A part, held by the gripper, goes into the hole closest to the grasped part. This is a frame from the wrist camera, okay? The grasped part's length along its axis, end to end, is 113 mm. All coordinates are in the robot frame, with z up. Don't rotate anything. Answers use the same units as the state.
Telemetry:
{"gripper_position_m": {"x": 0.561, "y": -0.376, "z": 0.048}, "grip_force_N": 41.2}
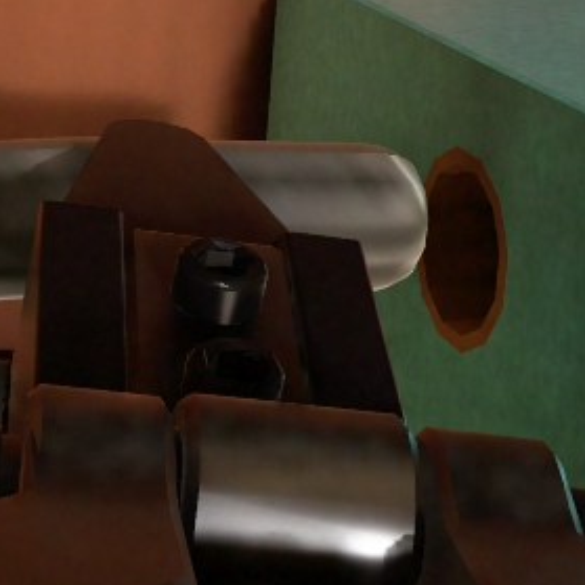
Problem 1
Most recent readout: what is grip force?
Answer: 41.2 N
